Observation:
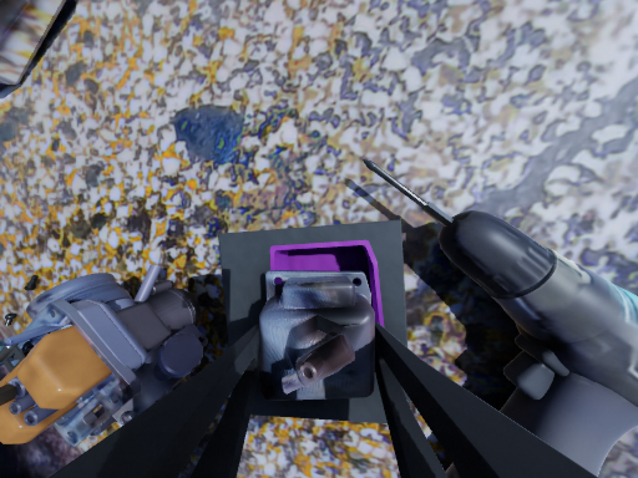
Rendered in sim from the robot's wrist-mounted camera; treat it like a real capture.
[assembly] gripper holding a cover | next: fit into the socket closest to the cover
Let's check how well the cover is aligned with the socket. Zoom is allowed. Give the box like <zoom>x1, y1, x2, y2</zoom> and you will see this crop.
<zoom>150, 178, 450, 478</zoom>
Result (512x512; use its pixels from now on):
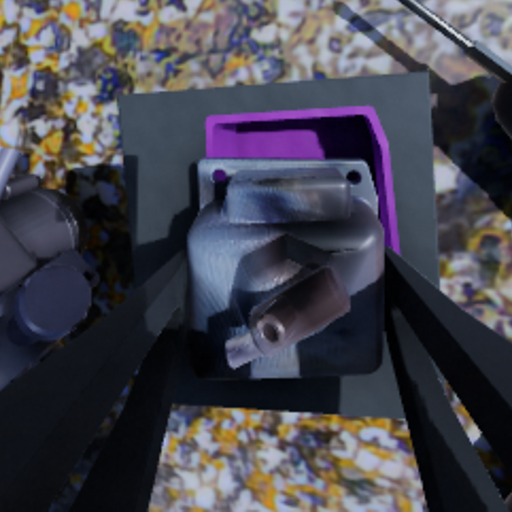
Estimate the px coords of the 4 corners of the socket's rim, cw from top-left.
(209, 123), (386, 113), (398, 315), (225, 312)
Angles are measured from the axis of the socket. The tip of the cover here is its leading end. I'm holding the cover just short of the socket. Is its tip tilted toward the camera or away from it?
Away from the camera.
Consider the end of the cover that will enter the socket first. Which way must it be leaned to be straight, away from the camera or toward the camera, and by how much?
Toward the camera, 2°
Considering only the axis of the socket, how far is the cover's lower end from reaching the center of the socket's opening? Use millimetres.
5.8 mm
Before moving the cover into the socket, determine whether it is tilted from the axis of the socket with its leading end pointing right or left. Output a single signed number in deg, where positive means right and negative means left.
-8
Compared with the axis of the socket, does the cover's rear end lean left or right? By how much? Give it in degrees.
right, 8°
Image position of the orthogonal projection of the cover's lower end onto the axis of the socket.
(299, 224)
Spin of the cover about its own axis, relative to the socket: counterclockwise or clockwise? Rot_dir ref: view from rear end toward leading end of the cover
clockwise
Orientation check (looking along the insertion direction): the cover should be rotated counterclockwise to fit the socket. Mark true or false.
True
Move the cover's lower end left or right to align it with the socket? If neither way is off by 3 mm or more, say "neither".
neither
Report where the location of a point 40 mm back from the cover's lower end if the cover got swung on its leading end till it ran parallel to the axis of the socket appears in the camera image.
(263, 356)
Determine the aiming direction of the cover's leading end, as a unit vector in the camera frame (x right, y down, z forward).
[-0.01, -0.05, 1.00]
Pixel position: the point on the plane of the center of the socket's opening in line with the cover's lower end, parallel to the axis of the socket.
(291, 249)
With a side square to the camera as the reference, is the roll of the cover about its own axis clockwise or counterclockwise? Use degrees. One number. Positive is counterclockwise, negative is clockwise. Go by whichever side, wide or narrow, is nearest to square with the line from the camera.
-2
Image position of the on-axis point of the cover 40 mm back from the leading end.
(290, 356)
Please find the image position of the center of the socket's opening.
(301, 217)
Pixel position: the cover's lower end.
(288, 258)
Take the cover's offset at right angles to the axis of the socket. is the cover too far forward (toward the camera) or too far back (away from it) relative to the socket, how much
too far back, 12.1 mm
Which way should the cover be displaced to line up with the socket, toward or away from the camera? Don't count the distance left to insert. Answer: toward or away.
toward
